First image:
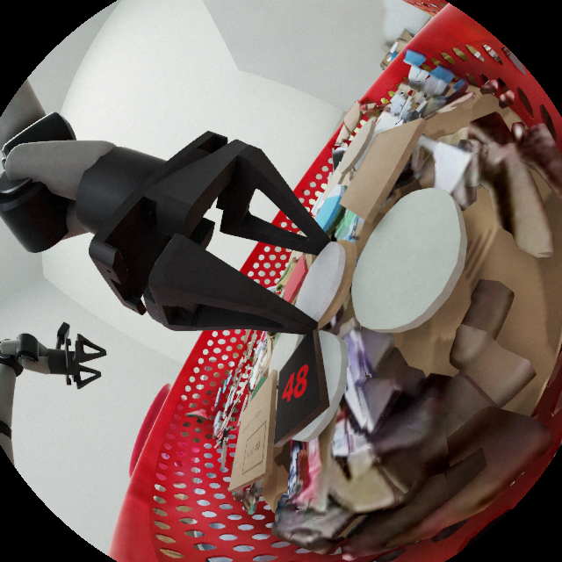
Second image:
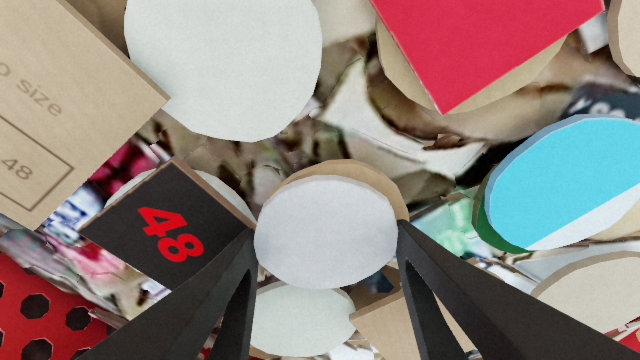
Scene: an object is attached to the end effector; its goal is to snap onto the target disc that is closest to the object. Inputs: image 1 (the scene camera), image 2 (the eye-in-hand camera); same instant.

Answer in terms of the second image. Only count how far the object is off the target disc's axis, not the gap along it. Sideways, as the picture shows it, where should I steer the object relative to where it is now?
Further right
